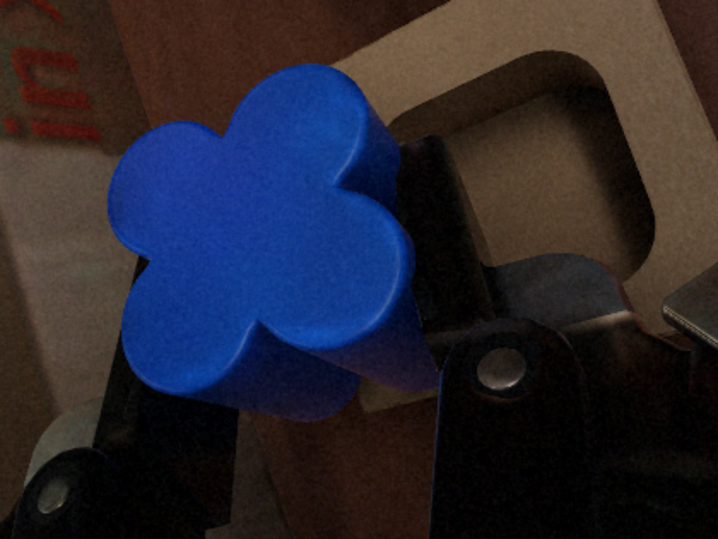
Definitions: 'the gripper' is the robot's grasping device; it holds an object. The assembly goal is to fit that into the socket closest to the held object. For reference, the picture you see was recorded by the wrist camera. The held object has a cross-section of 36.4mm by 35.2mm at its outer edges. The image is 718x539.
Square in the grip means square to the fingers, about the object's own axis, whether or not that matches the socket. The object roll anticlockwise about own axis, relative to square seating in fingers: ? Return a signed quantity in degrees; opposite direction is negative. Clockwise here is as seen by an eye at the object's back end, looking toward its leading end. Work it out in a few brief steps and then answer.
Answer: Across its leading end, its midline runs from (250, 331) to (457, 262)
Square in the fingers, that would run from (250, 331) to (457, 262)
So it's rolled about 0°
Final answer: 0

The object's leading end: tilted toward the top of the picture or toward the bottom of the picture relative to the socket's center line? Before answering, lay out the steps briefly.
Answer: Leading end at (349, 298)
30 mm back along its center line: (272, 247)
If it were straight, that would be at (245, 302)
The difference has a component of 57.8 px toward the top of the picture
At about 7.82 px/mm, that's 57.8 / 7.82 = 7.4 mm
Its back end leans asin(7.4 / 30) = 14° that way, so its leading end points toward the bottom of the picture
Final answer: down

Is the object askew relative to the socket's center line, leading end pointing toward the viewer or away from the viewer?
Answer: away

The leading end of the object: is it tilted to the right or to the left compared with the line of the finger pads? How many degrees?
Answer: 0°

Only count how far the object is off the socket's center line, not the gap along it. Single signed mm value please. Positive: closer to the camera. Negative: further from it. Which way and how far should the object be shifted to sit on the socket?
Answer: 20.0

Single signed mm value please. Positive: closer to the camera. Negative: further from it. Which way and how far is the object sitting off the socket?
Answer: -20.0
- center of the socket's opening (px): (498, 194)
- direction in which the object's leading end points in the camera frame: [0.43, 0.28, 0.86]
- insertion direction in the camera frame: [0.54, 0.04, 0.84]
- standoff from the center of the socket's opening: 6.8 mm
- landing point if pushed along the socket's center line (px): (366, 298)
